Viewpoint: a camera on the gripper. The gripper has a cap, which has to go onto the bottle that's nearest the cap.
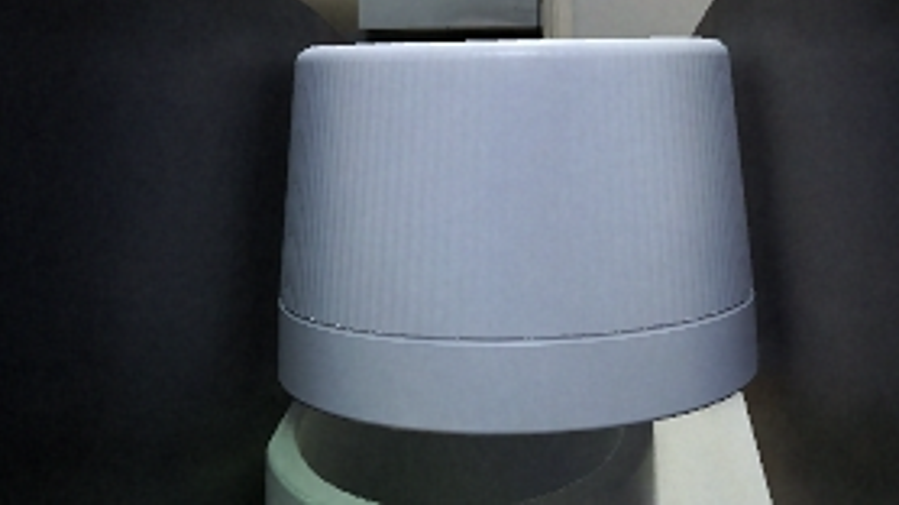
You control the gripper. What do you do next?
Tilt the cap's rear end 11° closer to the camera, pivoting on its bottom. Shift the cap 3.8 mm left. Then guide it straight on.
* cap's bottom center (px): (518, 362)
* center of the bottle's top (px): (460, 415)
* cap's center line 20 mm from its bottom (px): (511, 51)
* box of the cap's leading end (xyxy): [278, 312, 758, 438]
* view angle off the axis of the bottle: 64°
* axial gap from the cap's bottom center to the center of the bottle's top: 3.3 mm
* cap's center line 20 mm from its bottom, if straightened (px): (512, 56)
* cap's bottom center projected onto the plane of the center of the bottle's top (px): (519, 414)
